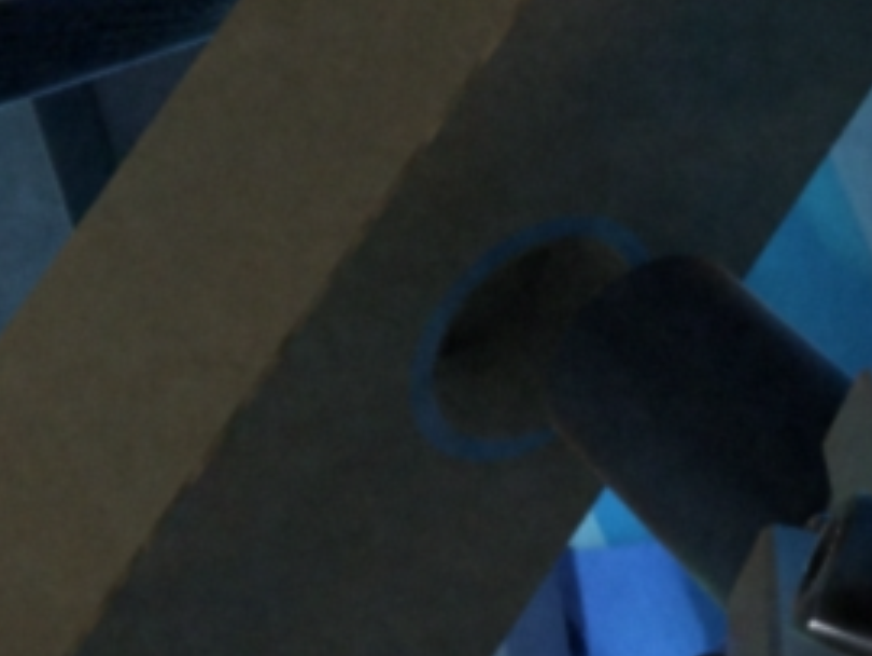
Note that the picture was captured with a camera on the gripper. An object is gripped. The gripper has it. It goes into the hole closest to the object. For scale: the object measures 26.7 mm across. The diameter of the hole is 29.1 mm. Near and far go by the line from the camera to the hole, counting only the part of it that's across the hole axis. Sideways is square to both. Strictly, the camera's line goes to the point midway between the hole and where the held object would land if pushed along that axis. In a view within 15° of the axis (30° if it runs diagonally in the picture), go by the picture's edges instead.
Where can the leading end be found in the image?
(647, 355)
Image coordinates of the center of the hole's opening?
(539, 339)
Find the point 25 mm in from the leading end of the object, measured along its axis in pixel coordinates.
(772, 472)
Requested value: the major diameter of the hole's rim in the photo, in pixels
244 px
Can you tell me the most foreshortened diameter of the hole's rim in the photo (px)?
157 px
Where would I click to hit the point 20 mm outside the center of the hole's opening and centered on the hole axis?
(632, 423)
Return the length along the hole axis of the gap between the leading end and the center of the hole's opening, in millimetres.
18.4 mm
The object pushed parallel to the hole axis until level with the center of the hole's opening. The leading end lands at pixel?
(560, 281)
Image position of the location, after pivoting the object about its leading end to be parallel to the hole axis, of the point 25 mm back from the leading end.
(783, 470)
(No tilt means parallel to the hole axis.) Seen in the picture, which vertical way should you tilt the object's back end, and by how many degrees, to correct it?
Up, 2.3°
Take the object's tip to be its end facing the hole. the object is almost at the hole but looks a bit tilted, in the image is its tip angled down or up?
its tip is angled up.
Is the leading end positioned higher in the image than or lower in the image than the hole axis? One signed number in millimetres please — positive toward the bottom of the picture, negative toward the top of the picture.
-7.0
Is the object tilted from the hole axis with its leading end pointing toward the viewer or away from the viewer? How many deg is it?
away, 3.0 degrees
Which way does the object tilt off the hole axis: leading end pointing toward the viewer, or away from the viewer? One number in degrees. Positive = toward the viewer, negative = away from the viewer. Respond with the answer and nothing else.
-3.0
